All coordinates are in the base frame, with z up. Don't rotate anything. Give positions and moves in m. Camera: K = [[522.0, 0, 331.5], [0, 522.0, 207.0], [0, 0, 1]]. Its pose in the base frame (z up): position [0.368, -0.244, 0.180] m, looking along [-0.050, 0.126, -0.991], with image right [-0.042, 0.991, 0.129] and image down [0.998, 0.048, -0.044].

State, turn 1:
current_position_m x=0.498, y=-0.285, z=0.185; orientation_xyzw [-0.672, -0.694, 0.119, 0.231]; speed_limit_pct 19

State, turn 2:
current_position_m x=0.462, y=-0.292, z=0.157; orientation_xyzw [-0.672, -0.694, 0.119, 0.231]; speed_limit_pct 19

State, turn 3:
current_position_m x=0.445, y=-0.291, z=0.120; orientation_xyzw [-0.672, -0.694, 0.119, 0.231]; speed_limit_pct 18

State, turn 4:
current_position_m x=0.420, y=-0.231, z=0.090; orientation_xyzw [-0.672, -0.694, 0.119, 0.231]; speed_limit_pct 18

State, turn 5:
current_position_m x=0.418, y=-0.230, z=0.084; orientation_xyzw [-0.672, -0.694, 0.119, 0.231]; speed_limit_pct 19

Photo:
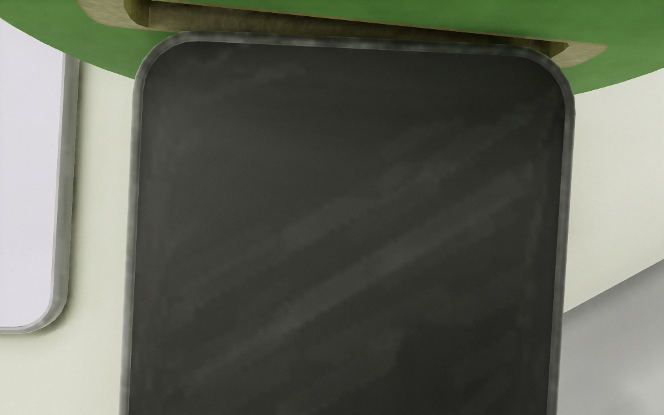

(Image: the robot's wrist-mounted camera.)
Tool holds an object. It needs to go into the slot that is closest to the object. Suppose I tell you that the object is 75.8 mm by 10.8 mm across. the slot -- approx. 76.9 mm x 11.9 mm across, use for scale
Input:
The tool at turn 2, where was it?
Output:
x=0.462, y=-0.292, z=0.157

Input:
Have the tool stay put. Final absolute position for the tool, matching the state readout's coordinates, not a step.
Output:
x=0.418, y=-0.230, z=0.084

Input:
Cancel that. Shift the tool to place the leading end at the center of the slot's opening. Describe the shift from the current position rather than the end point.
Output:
x=-0.001, y=0.000, z=0.000
